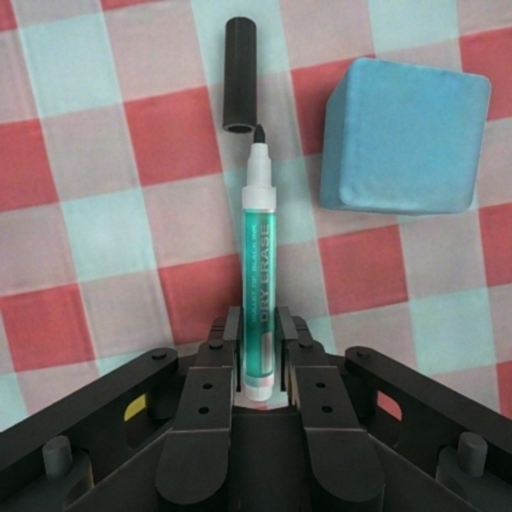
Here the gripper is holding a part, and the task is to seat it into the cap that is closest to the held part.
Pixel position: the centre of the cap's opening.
[240, 129]

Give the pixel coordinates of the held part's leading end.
[259, 124]

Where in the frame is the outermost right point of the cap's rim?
[252, 129]

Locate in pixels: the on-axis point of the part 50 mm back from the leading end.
[259, 240]

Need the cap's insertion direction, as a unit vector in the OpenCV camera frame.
[0.02, -0.99, -0.10]

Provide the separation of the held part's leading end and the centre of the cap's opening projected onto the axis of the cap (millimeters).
0.6 mm

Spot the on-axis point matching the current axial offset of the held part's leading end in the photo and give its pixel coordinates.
[239, 130]

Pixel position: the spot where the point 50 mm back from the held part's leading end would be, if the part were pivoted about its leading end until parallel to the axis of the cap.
[257, 241]

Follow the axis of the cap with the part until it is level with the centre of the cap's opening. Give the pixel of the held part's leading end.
[259, 122]

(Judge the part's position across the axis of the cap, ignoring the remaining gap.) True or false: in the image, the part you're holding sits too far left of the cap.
False

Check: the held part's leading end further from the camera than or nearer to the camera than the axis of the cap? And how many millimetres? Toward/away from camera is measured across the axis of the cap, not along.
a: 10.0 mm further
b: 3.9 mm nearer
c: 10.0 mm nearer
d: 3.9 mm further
c

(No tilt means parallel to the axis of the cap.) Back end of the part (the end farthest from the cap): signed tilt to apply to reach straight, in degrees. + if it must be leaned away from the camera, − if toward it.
-5°

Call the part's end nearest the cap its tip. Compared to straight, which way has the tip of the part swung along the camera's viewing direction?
Toward the camera

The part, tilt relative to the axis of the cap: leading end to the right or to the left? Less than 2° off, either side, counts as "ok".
ok

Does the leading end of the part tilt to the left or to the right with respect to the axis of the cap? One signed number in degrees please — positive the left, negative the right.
+1
